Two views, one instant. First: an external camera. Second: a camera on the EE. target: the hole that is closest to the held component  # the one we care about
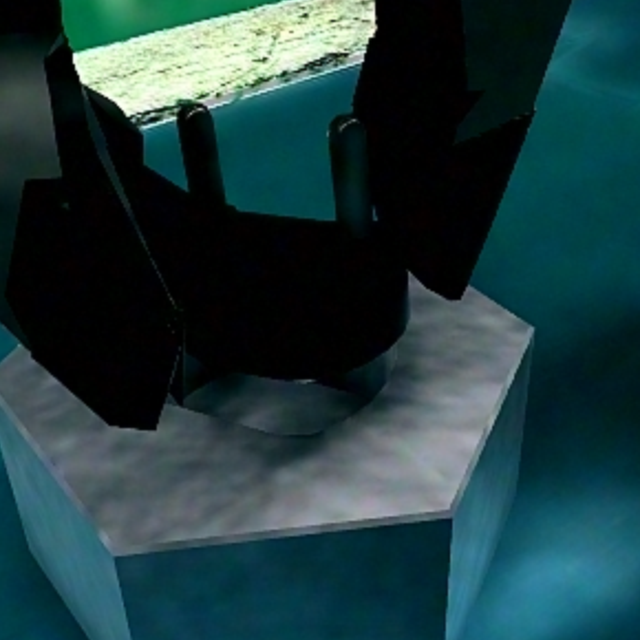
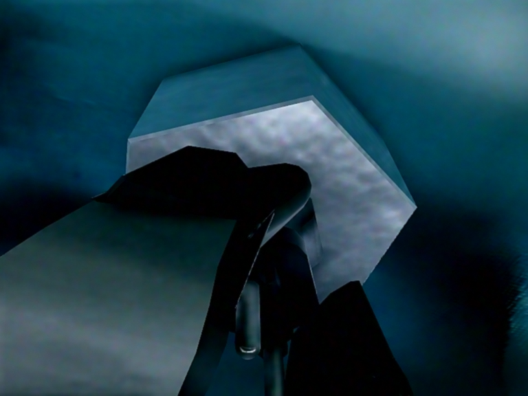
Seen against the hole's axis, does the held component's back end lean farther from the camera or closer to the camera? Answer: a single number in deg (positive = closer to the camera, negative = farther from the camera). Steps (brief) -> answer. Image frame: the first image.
Leading end at x=294, y=323
20 mm back along its center line: x=275, y=175
If it were straight, that would be at x=286, y=182
The difference has a component of 8.6 px farther from the camera
At about 4.32 px/mm, that's 8.6 / 4.32 = 2.0 mm
Its back end leans asin(2.0 / 20) = 6° that way, so its leading end points closer to the camera
So: -6
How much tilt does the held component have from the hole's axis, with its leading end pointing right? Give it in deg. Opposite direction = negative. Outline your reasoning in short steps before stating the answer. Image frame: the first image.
Leading end at x=294, y=323
20 mm back along its center line: x=275, y=175
If it were straight, that would be at x=286, y=182
The difference has a component of 11.2 px left
At about 8.84 px/mm, that's 11.2 / 8.84 = 1.3 mm
Its back end leans asin(1.3 / 20) = 4° that way, so its leading end points right
So: 4
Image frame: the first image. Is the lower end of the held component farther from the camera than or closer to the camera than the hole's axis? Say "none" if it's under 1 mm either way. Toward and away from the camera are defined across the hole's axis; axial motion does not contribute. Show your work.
The first image: leading end at x=294, y=323, hole at x=266, y=349
The second image: leading end at x=260, y=272, hole at x=259, y=237
Let g be the gap along the axis, d the offset away from the first image's camera, and s the offset to the right in the first image
s ≈ 3.7 mm
In the first image it looks 3.0 mm out along the axis: 0.78 g + 0.62 d - 0.01 s = 3.0
In the second image it looks 7.8 mm out along the axis: 0.7 g - 0.49 d + 0.52 s = 7.8
Solving: g = 6.3 mm, d = -3.0 mm
So: Closer
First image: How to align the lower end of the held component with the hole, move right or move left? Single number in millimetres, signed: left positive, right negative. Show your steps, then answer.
Leading end at x=294, y=323, hole at x=266, y=349
Gap along the axis ≈ 6.3 mm
Pushed straight in, it lands at x=296, y=362
Its miss has a component of 28.9 px right
Scale that way ≈ 7.82 px/mm
Offset = 28.9 / 7.82 = 3.7 mm
So: 3.7
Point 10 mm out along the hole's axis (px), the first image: x=262, y=286
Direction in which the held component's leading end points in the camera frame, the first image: [0.07, 0.86, 0.50]
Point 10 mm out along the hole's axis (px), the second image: x=258, y=270
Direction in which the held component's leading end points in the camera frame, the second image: [-0.03, -0.53, 0.85]
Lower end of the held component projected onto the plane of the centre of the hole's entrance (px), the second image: x=260, y=251
